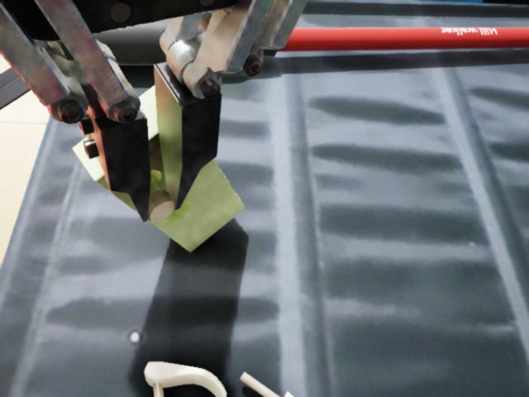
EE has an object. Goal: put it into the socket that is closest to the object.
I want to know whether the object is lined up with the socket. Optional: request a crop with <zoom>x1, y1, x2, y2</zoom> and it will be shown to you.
<zoom>110, 130, 210, 230</zoom>
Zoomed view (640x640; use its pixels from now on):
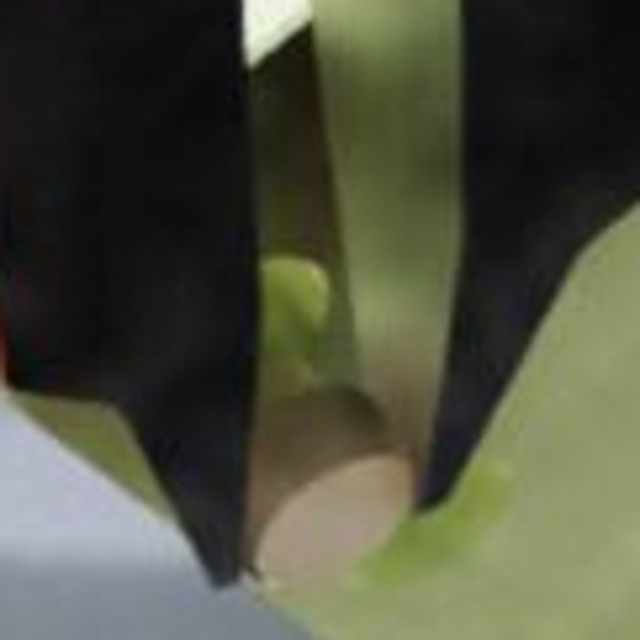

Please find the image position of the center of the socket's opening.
(229, 341)

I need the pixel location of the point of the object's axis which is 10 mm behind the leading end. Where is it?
(337, 522)

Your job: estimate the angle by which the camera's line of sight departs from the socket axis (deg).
57.4

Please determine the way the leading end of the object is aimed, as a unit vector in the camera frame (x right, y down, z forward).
[-0.60, -0.69, 0.40]

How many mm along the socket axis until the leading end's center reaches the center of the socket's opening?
2.3 mm

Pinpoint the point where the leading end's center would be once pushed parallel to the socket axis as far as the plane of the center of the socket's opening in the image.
(230, 378)

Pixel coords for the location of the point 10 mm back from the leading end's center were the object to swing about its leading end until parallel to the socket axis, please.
(338, 523)

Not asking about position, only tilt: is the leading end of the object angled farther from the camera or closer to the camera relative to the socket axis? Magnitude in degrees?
1.1 degrees farther

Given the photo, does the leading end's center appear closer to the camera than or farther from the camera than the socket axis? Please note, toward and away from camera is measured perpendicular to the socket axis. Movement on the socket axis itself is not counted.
Farther

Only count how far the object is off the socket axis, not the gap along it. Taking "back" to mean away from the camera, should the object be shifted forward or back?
forward
